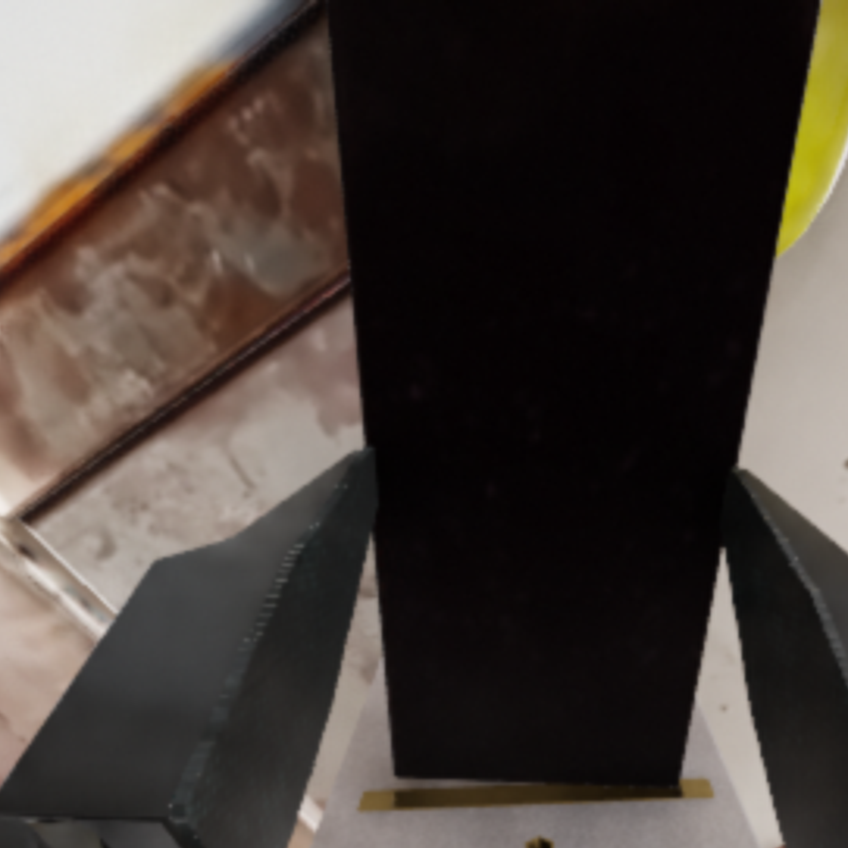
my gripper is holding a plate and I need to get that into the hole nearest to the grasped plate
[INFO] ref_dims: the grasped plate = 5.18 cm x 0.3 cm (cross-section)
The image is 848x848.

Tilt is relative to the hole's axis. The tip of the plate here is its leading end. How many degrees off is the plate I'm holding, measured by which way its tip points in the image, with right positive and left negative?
-3°

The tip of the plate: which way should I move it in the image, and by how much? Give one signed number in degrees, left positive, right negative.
-3°

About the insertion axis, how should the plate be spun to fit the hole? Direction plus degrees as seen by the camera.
CCW 2°

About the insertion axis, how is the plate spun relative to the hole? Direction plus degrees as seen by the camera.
CW 2°

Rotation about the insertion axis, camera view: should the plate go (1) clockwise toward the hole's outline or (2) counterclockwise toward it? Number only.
2
